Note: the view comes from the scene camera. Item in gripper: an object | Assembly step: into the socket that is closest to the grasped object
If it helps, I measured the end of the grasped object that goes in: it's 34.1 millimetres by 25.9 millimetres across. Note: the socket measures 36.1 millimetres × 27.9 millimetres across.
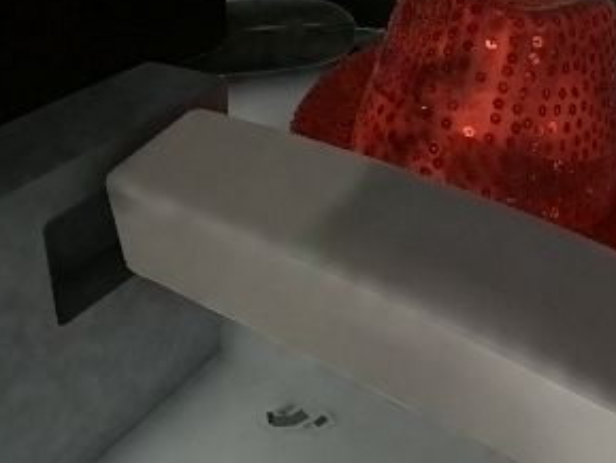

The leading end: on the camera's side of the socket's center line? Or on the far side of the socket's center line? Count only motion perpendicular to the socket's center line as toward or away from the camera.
far side
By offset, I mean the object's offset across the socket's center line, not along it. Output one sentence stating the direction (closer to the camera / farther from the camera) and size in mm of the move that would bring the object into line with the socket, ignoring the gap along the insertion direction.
Move it 6.3 mm closer to the camera.
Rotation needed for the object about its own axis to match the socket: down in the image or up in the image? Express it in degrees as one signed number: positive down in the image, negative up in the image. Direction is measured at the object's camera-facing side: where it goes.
-10
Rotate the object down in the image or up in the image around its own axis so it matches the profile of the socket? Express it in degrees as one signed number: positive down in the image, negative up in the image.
-10
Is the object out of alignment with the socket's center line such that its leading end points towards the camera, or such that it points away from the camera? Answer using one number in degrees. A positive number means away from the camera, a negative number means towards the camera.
1
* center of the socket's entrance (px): (108, 242)
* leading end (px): (157, 184)
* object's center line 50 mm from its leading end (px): (352, 261)
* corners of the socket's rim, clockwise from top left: (41, 224), (156, 157), (160, 256), (58, 329)
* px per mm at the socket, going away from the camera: 2.7
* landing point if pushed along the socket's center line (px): (150, 181)
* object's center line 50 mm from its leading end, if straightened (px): (354, 261)
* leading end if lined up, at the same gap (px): (116, 245)
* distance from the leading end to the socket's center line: 17.6 mm
